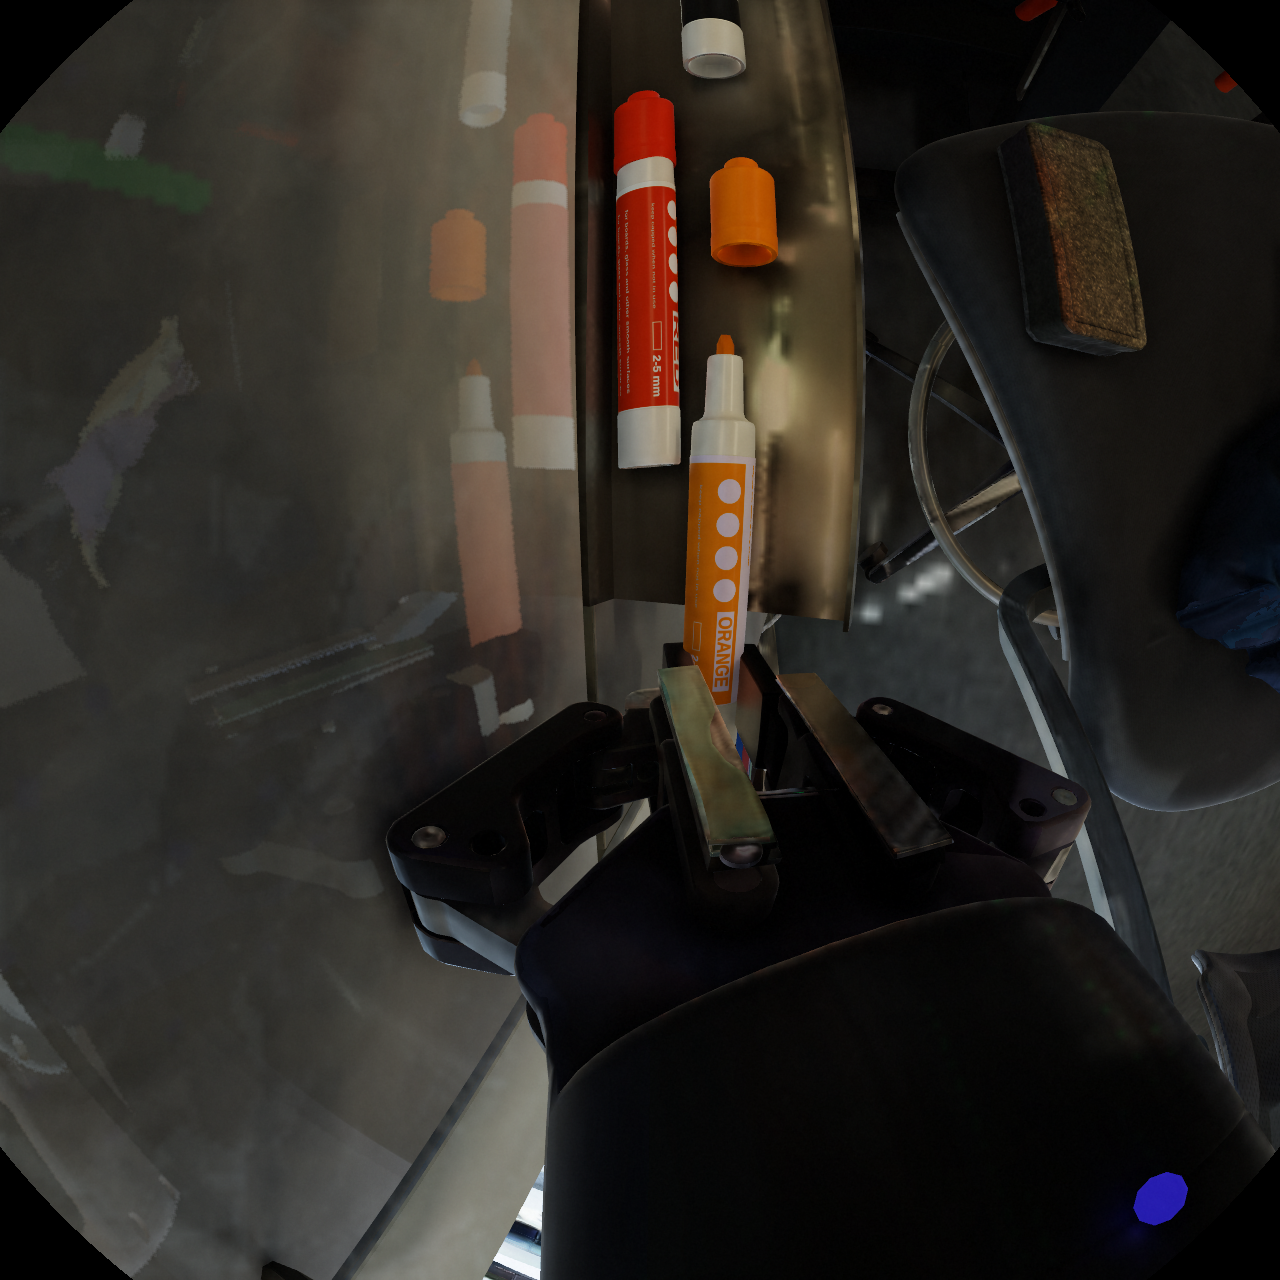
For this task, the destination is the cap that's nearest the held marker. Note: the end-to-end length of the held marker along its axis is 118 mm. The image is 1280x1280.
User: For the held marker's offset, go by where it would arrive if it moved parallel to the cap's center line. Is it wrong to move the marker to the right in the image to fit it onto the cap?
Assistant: No
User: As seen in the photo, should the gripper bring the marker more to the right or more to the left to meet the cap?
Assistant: It should bring it more to the right.
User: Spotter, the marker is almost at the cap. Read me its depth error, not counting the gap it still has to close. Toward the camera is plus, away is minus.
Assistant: -3 mm
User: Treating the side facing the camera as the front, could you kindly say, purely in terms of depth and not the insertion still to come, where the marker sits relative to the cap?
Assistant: Behind it
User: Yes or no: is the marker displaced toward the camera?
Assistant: No
